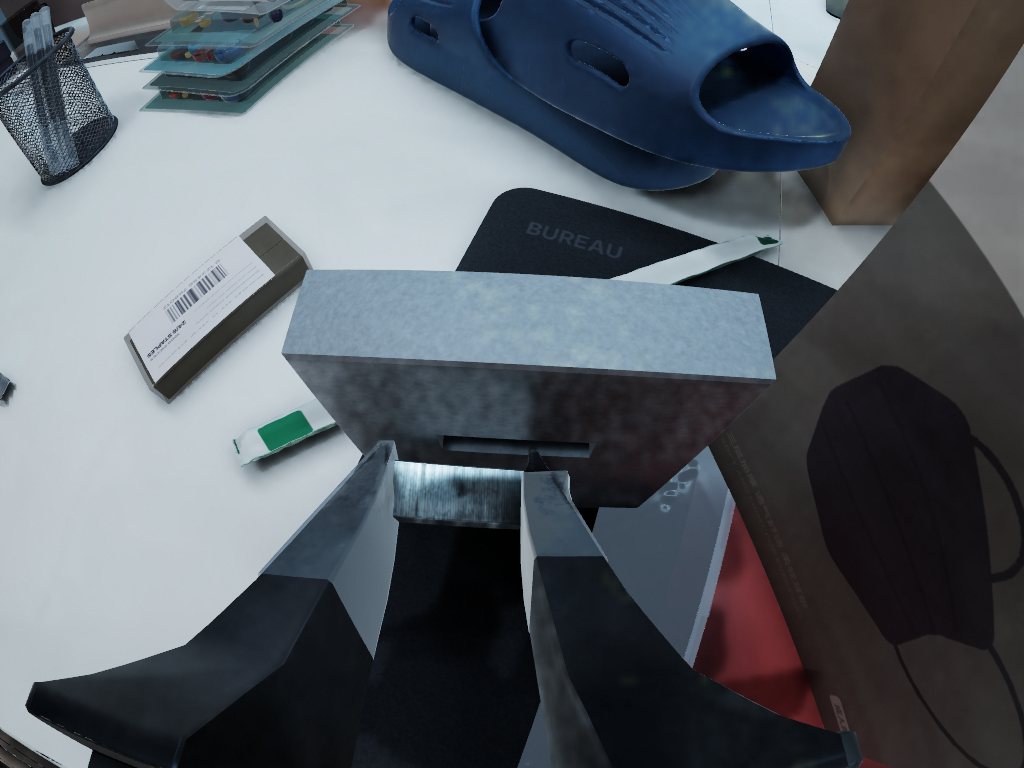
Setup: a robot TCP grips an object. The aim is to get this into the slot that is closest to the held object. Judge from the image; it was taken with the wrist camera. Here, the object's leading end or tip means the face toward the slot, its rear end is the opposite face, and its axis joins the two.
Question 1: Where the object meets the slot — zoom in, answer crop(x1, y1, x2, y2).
crop(170, 250, 660, 740)
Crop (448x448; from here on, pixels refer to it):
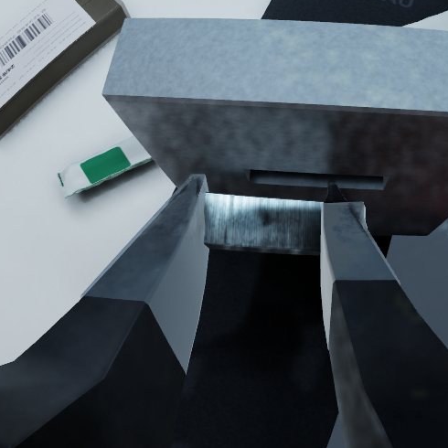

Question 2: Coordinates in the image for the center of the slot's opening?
(316, 180)

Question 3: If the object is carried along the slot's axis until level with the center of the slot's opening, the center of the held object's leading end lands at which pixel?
(262, 180)

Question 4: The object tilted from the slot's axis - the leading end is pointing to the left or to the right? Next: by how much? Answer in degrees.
left, 2°

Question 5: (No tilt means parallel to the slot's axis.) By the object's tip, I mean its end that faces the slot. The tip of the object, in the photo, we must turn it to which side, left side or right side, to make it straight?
right

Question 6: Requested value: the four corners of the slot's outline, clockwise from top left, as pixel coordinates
(243, 168), (389, 176), (383, 190), (248, 182)

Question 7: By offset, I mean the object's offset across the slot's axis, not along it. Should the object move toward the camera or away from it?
toward

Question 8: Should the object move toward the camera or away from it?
toward

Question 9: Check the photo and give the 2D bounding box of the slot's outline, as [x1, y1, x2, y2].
[243, 168, 389, 190]

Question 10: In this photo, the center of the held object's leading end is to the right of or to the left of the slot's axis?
left

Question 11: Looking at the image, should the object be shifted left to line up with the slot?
No

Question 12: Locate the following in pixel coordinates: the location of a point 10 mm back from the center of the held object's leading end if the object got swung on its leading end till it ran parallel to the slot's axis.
(257, 239)

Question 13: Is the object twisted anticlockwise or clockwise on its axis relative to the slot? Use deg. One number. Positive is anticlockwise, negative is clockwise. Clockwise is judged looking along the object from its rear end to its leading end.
-9

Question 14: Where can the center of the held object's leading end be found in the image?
(260, 199)

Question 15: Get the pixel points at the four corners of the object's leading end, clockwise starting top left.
(199, 190), (323, 200), (318, 206), (200, 198)

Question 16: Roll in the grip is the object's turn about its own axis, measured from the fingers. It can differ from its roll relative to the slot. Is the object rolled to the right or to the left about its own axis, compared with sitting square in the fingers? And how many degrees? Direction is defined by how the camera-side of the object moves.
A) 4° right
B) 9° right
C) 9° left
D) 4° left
B

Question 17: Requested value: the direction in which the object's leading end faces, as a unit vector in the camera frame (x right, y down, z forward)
[0.01, -0.89, 0.45]
